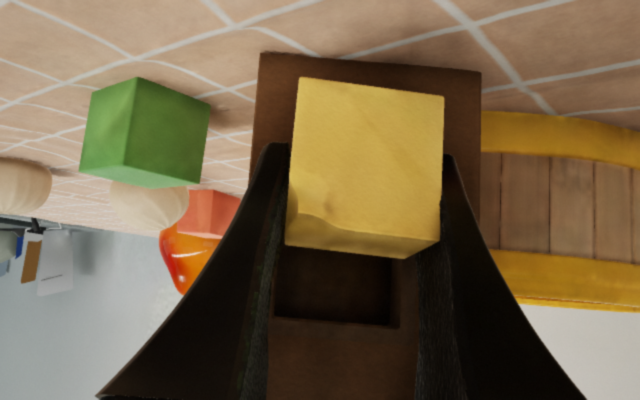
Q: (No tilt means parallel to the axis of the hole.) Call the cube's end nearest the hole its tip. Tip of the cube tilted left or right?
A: Left
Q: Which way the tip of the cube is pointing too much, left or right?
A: It points too much to the left.
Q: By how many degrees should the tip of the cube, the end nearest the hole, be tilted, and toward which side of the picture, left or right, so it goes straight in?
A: 2° to the right
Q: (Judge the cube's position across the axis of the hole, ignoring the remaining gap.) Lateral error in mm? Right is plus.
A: 2.6 mm
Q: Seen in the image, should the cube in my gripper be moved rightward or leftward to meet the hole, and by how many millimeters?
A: Leftward, 2.6 mm
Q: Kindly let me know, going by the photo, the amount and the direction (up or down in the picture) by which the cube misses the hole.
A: Up, 18.6 mm
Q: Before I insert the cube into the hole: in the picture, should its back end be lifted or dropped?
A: Dropped
